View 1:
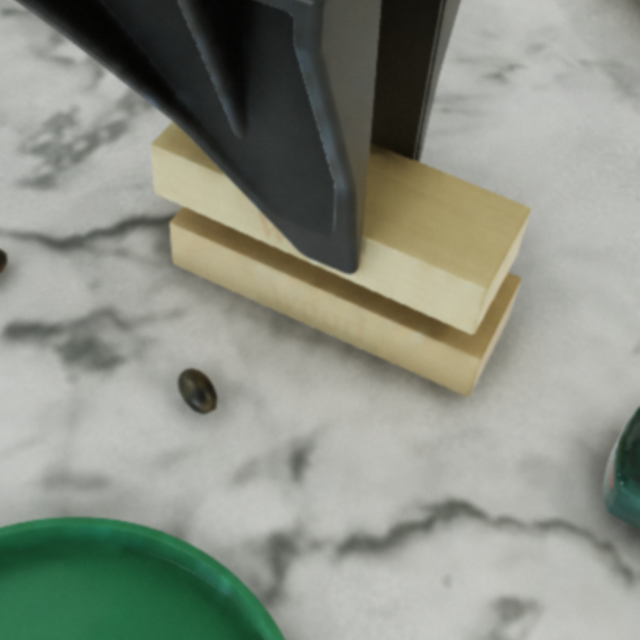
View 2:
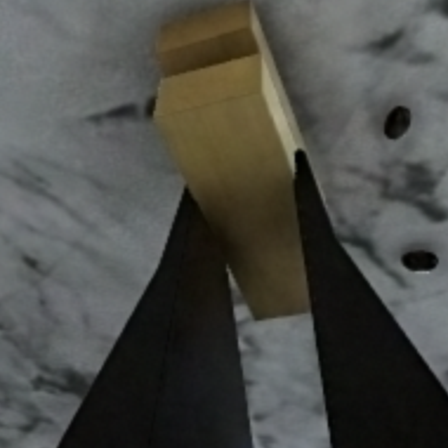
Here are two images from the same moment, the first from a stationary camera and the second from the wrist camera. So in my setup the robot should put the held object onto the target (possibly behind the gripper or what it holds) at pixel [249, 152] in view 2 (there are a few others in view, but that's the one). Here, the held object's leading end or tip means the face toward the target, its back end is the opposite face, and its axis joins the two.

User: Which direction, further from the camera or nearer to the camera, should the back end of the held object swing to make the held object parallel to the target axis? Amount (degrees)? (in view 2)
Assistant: 0 degrees

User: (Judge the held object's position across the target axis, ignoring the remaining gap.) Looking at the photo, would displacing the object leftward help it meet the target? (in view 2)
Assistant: Yes

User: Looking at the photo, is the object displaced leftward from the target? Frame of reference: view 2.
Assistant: No

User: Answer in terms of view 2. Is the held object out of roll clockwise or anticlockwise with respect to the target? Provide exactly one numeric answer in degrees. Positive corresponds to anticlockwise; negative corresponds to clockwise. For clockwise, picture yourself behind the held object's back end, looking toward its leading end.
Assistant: -1

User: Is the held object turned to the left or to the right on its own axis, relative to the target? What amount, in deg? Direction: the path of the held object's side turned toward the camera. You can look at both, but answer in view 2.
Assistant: right, 1 degree

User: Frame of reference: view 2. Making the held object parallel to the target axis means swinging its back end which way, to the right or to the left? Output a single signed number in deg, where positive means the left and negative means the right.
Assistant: -1

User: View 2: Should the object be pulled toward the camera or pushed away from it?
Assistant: pulled

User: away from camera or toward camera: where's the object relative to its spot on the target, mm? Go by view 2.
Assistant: away from camera, 2 mm

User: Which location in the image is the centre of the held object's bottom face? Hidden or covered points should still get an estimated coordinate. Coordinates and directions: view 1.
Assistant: [335, 224]

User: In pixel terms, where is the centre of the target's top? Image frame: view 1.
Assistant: [345, 249]

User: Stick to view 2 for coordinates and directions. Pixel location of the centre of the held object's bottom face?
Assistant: [257, 178]

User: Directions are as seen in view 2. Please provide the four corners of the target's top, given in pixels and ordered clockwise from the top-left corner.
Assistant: [151, 53], [252, 24], [332, 235], [248, 253]

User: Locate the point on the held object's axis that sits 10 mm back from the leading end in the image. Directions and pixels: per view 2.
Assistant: [257, 207]

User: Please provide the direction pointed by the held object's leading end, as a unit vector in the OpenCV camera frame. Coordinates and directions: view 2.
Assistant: [0.07, -0.54, 0.84]

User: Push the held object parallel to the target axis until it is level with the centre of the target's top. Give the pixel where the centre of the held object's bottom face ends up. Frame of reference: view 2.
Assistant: [257, 157]

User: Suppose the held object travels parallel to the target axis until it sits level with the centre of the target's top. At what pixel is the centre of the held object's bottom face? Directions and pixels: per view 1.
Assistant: [332, 249]
